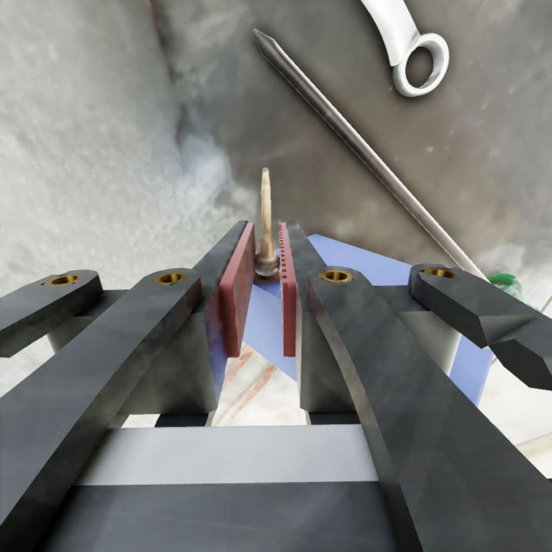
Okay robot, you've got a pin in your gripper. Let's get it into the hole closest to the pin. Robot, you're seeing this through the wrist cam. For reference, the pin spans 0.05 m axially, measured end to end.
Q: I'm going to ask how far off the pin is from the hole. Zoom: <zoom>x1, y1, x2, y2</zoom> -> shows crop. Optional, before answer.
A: <zoom>170, 160, 340, 330</zoom>
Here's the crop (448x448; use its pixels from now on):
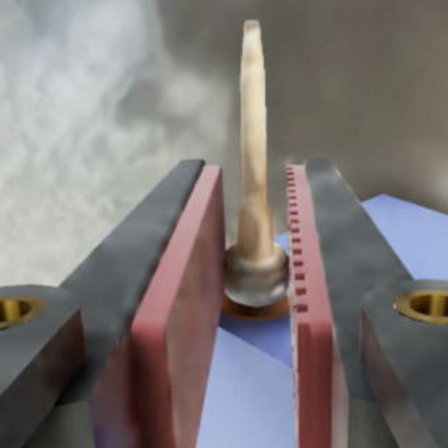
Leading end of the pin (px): x=256, y=295
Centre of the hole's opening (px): x=254, y=300
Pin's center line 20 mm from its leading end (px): x=254, y=203
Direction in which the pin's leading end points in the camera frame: [-0.01, 0.76, 0.65]
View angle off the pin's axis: 50°
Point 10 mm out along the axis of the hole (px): x=255, y=253
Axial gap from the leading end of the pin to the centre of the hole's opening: 4 mm
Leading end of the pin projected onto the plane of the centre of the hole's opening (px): x=256, y=313
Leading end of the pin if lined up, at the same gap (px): x=254, y=282
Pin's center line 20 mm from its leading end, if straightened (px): x=258, y=192

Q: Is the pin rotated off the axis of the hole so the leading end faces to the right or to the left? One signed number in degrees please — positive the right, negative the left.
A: 2

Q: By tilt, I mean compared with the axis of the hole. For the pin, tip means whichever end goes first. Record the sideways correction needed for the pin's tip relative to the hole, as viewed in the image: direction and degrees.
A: Left, 2°

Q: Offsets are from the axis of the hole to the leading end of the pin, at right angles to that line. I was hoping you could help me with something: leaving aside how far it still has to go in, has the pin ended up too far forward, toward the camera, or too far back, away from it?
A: forward

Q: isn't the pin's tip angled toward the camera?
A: no

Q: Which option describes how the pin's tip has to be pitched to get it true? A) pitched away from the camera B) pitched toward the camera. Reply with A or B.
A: B

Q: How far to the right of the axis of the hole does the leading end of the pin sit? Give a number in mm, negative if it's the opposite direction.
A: 0

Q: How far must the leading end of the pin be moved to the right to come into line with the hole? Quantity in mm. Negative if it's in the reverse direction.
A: 0
